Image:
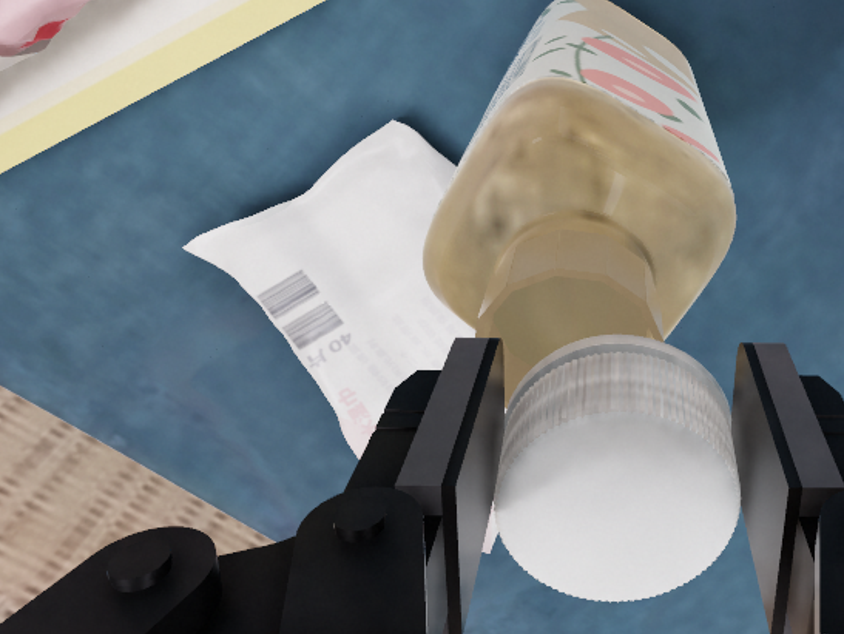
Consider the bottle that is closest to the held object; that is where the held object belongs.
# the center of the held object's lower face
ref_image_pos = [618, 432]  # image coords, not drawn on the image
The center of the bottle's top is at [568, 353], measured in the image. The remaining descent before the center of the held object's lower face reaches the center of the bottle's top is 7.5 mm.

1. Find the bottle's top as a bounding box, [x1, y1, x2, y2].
[472, 268, 662, 429]
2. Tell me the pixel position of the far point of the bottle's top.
[566, 430]
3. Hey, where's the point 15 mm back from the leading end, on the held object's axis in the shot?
[618, 495]
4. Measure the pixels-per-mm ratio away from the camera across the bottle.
5.0
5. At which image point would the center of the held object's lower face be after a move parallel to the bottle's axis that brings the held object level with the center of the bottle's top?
[618, 405]
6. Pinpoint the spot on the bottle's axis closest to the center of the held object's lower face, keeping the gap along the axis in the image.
[565, 378]
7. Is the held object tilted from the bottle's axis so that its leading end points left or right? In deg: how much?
0 deg
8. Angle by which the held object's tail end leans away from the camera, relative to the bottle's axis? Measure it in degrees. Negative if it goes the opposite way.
-1
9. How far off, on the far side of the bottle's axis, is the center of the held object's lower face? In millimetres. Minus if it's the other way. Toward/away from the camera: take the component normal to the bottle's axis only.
10
